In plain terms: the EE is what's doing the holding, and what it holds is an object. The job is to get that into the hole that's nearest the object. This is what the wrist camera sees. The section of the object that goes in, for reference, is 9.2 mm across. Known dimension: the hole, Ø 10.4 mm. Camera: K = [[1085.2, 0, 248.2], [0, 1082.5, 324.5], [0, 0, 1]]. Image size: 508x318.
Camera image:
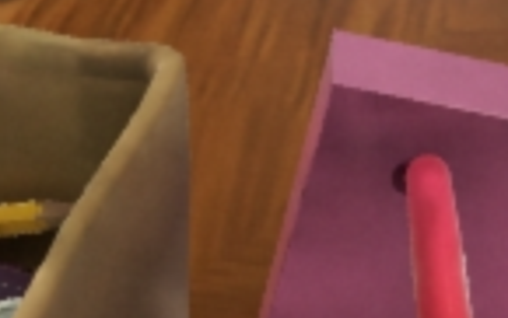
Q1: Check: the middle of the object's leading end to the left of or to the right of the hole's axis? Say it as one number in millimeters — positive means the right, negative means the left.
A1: 2.6
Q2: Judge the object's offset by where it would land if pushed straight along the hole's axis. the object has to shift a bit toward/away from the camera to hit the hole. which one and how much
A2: away, 9.6 mm
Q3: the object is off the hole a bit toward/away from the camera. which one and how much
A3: toward, 9.6 mm
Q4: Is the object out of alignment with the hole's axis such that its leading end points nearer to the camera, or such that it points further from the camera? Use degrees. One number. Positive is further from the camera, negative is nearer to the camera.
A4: -3.6
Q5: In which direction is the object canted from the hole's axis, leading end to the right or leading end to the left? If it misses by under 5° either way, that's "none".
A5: none
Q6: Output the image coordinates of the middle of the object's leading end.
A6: (426, 166)
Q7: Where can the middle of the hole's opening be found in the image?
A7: (415, 178)
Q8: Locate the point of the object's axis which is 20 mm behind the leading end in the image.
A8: (434, 232)
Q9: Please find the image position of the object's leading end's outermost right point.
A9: (446, 164)
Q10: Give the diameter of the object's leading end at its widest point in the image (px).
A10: 39
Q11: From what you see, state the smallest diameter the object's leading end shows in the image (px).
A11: 30
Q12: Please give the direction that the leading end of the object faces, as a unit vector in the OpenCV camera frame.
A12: [0.04, -0.73, 0.68]
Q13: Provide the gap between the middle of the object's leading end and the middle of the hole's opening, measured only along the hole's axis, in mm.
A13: 9.5
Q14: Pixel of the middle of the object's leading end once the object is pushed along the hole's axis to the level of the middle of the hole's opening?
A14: (424, 140)
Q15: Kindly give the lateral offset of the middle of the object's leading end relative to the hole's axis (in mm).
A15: 9.9
